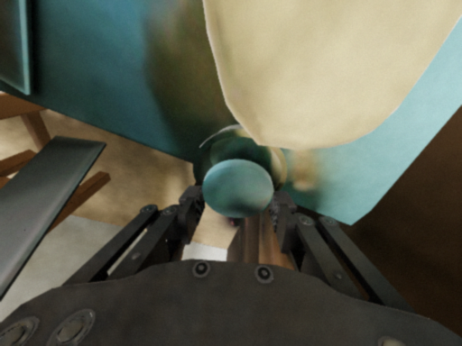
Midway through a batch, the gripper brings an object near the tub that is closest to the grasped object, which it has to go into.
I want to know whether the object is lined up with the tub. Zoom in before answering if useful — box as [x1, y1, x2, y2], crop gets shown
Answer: [150, 60, 330, 240]
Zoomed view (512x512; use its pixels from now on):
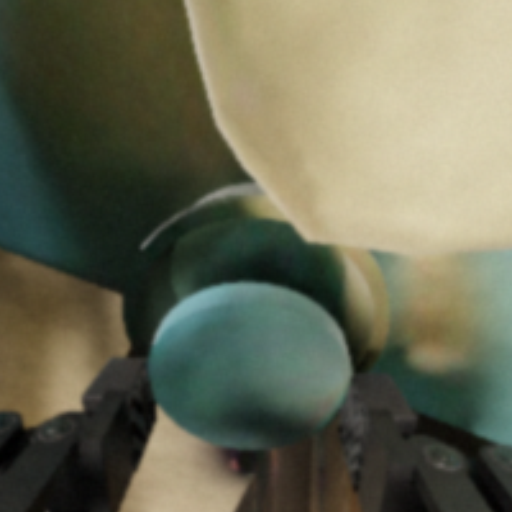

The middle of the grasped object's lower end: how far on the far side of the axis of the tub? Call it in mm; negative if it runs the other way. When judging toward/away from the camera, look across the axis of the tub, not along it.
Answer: -5

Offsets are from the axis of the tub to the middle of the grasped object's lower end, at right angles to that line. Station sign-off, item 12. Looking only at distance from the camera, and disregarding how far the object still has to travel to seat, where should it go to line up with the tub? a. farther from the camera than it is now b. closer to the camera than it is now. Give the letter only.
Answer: a

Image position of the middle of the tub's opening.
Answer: [252, 329]

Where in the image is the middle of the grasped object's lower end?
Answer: [249, 357]

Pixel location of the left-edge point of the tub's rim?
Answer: [136, 319]

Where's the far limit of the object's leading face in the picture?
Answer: [244, 417]

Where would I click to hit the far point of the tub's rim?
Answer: [245, 409]

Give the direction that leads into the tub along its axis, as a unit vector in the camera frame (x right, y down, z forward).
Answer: [0.09, -0.59, 0.80]

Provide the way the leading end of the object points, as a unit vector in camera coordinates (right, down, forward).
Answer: [0.07, -0.62, 0.78]

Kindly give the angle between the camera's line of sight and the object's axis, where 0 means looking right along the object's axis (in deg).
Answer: 43 deg

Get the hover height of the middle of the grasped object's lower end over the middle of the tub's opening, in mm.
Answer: 17 mm

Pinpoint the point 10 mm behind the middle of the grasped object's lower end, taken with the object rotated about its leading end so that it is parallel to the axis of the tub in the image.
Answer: [246, 388]

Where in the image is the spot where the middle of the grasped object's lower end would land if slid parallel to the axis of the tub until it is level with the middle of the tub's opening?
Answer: [252, 314]

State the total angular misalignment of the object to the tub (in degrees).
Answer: 2 deg
